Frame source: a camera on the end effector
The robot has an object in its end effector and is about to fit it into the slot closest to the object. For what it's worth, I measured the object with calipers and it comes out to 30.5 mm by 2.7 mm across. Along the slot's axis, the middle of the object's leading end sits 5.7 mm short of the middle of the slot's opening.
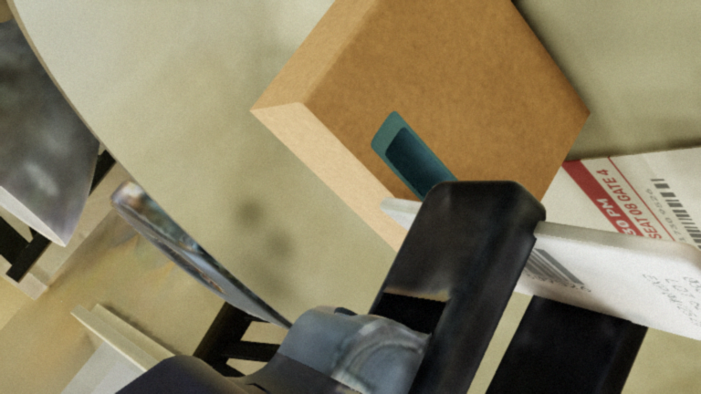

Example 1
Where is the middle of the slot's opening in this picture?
[442, 193]
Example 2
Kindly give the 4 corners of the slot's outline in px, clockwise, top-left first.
[403, 124], [495, 227], [479, 255], [382, 154]
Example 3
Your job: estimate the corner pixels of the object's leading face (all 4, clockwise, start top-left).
[381, 195], [473, 269], [468, 279], [374, 206]
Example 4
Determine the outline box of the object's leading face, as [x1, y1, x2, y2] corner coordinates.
[374, 195, 473, 279]
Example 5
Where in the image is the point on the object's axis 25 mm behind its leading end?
[513, 258]
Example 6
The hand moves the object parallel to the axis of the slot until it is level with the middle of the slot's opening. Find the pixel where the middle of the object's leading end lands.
[409, 237]
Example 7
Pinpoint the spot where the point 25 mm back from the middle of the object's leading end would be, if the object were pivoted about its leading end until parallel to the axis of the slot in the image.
[517, 250]
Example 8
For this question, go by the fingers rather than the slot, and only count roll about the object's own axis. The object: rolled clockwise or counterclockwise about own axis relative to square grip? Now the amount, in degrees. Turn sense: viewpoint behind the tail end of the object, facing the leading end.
1 degree counterclockwise
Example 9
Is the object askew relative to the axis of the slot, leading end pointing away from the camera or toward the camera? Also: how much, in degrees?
2 degrees away
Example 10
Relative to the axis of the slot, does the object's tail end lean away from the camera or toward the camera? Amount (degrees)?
2 degrees toward
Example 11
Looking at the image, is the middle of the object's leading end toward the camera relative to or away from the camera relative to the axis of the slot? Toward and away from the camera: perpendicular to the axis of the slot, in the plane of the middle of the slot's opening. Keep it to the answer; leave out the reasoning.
Toward
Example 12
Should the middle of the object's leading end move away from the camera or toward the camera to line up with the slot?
Away
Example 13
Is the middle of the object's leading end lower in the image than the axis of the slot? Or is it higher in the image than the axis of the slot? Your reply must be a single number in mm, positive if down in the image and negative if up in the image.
10.2
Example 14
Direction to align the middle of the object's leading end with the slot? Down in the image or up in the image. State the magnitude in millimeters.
10.2 mm up
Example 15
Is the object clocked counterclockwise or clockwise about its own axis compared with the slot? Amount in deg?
6 degrees counterclockwise
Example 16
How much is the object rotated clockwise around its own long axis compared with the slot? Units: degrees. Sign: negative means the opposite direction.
-6
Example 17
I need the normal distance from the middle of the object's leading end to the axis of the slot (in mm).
13.2
